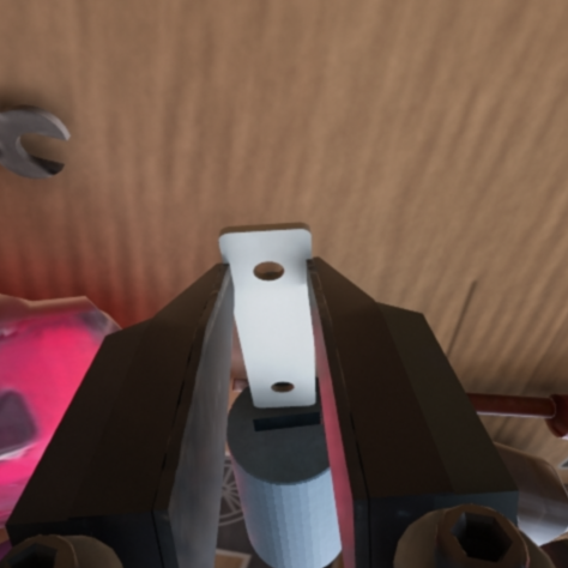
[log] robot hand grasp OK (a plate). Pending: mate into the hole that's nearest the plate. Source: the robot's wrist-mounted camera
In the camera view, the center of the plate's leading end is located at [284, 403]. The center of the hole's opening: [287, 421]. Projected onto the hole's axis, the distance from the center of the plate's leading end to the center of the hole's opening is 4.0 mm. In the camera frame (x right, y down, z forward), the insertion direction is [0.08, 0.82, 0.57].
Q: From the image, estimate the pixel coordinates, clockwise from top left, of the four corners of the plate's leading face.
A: [254, 402], [314, 399], [315, 405], [254, 408]
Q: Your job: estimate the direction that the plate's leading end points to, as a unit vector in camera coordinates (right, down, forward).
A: [0.07, 0.70, 0.71]
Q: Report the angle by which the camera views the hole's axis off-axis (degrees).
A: 33.3°
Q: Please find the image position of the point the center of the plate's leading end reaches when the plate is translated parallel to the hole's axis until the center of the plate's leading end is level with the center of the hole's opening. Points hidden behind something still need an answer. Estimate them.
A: [285, 412]
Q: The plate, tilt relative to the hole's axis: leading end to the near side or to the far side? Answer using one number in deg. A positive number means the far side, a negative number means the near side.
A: 10.5
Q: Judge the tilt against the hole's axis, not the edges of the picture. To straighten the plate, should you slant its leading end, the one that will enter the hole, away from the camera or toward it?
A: toward
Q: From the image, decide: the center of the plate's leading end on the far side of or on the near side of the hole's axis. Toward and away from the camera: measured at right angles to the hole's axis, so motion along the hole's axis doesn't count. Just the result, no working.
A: Far side
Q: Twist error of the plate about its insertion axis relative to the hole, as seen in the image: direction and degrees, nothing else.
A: clockwise 4.0°
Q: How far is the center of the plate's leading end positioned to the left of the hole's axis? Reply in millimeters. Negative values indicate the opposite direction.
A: 0
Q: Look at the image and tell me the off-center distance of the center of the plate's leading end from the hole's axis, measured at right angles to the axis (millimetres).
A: 3 mm
